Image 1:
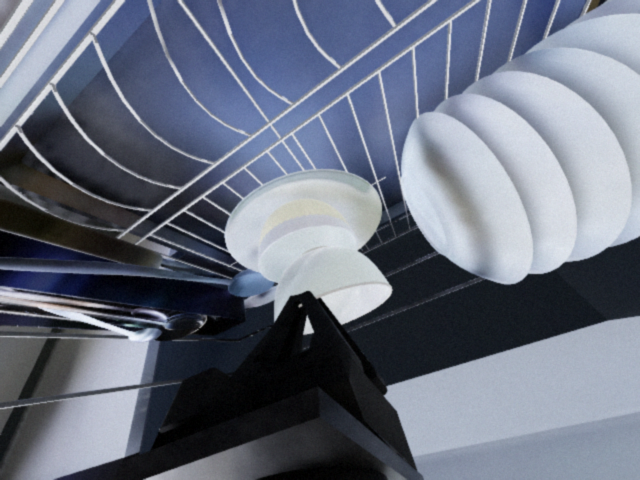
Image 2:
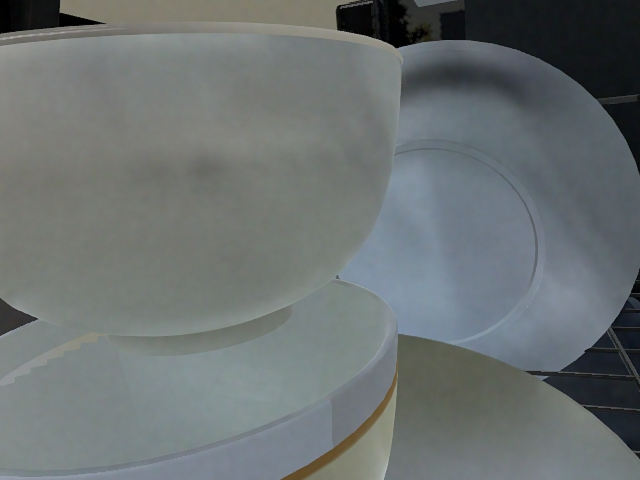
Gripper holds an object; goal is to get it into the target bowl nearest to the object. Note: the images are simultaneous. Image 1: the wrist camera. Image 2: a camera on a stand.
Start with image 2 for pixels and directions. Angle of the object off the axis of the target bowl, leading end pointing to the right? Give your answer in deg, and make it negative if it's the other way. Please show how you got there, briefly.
Leading end at (203, 318)
50 mm back along its center line: (178, 132)
If it were straight, that would be at (174, 132)
The difference has a component of 4.6 px to the right
At about 4.07 px/mm, that's 4.6 / 4.07 = 1.1 mm
Its rear end leans asin(1.1 / 50) = 1° that way, so its leading end points to the left
Answer: -1

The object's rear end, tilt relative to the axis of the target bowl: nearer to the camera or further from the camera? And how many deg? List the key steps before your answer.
If it were straight, the object would be seen about 71° from end-on
It's seen about 72° from end-on
Its rear end leans 72 - 71 = 1° further from the camera, so its leading end points nearer to the camera
Answer: Further, 1°

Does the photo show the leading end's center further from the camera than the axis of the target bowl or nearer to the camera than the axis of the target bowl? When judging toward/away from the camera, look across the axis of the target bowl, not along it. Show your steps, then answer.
Image 2: leading end at (203, 318), target bowl at (180, 335)
Image 1: leading end at (317, 259), target bowl at (310, 258)
Let g be the gap along the axis, d the offset away from image 2's camera, and s the offset to the right in image 2
s ≈ 6.6 mm
In image 2 it looks 3.1 mm out along the axis: 0.94 g + 0.35 d - 0.01 s = 3.1
In image 1 it looks 2.3 mm out along the axis: 0.87 g - 0.42 d + 0.26 s = 2.3
Solving: g = 2.2 mm, d = 3.2 mm
Answer: Further

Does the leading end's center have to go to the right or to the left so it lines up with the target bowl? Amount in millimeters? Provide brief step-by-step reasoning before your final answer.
Leading end at (203, 318), target bowl at (180, 335)
Gap along the axis ≈ 2.2 mm
Pushed straight in, it lands at (205, 326)
Its miss has a component of 25.4 px to the right
Scale that way ≈ 3.85 px/mm
Offset = 25.4 / 3.85 = 6.6 mm
Answer: Left, 6.6 mm
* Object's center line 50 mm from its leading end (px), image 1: (331, 301)
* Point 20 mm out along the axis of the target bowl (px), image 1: (315, 274)
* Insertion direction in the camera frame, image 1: [-0.26, -0.78, 0.57]
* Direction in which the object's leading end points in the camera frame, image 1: [-0.29, -0.77, 0.57]
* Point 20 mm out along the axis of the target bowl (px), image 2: (168, 262)
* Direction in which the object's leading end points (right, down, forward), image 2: [0.09, 0.98, 0.18]
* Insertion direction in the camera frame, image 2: [0.10, 0.97, 0.21]
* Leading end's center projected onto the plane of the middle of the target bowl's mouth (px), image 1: (316, 257)

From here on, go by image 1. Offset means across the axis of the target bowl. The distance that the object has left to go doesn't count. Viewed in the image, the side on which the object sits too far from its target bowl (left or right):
Right

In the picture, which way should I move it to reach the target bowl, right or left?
left

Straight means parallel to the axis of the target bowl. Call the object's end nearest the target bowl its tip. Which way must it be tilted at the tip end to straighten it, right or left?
right

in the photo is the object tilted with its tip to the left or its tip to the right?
left
